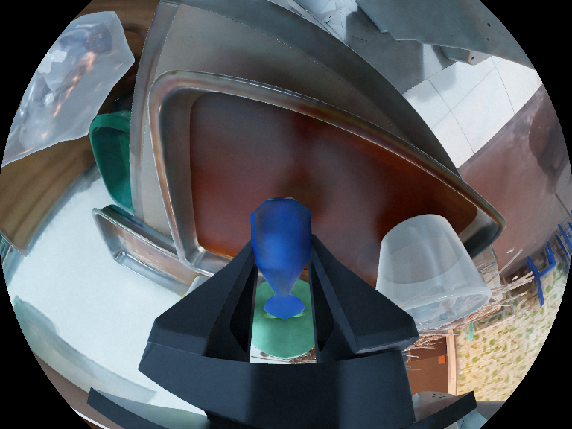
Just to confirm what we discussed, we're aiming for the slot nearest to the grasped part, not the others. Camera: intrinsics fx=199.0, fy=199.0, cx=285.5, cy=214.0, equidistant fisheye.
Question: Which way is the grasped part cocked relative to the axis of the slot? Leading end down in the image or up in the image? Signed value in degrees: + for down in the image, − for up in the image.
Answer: 9

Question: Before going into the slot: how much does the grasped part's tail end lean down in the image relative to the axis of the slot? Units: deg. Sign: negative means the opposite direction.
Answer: -9

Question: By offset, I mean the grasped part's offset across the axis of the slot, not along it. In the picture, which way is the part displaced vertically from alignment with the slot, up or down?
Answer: Down

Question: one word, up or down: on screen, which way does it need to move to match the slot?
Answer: up

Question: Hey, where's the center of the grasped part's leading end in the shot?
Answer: (284, 317)

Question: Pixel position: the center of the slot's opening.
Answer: (284, 315)

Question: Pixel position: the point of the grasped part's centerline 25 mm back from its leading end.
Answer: (284, 305)

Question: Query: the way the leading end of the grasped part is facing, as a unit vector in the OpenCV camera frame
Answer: [0.01, 0.79, 0.62]

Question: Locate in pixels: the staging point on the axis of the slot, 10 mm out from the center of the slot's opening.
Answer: (284, 312)

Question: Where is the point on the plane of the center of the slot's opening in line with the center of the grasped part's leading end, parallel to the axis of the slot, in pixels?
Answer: (285, 318)

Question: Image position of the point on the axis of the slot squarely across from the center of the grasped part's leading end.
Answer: (284, 313)
